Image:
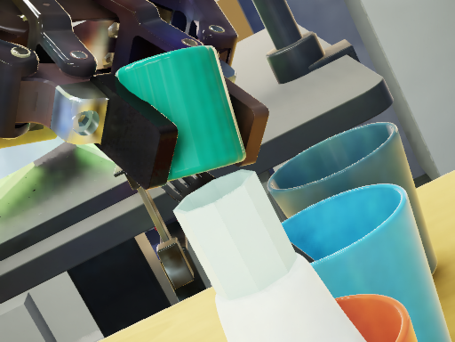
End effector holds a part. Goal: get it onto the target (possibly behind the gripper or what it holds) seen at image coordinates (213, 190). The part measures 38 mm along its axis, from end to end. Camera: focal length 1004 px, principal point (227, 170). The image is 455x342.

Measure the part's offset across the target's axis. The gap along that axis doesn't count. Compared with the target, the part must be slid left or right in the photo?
Right

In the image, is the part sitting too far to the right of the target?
No

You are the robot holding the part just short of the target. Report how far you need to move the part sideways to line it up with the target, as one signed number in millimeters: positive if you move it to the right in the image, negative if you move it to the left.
+3 mm

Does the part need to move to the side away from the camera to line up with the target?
No

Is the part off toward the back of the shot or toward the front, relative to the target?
Toward the back

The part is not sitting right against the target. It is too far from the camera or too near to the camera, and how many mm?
Too far from the camera, by 2 mm.

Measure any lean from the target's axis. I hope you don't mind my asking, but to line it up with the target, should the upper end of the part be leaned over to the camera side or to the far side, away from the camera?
Camera side

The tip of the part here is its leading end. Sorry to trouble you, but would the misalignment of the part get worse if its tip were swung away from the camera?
No

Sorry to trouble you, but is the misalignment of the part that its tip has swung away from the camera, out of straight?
No

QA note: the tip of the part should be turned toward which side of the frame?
Right
